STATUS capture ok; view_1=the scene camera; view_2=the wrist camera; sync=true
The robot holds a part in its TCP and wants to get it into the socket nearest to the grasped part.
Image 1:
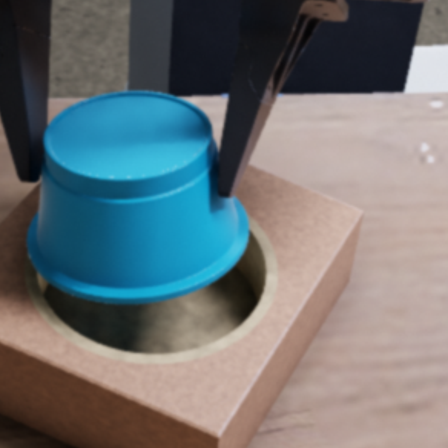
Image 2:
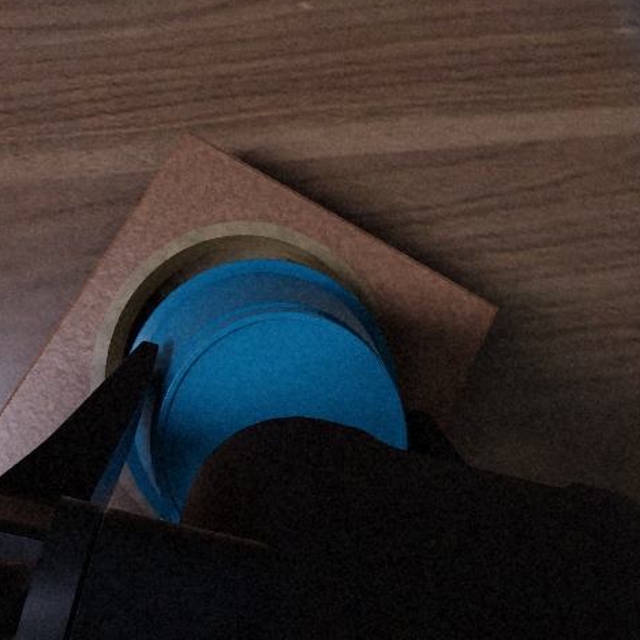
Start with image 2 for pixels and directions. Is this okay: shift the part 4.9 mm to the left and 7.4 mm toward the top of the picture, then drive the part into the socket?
No. Swing the part's tail end 6 degrees to the left and 10 degrees toward the top of the picture, pivoting on its leading end. Then make that move, and slide it straight in.
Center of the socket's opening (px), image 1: (154, 266)
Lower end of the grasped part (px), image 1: (140, 235)
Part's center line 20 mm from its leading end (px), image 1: (135, 188)
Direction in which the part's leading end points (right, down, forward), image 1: [-0.07, 0.79, 0.61]
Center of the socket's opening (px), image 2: (243, 372)
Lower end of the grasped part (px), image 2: (260, 400)
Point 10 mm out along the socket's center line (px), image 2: (242, 371)
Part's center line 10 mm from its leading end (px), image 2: (265, 409)
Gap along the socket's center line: 8.0 mm
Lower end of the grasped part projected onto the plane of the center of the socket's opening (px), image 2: (260, 400)
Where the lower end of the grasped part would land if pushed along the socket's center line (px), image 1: (139, 250)
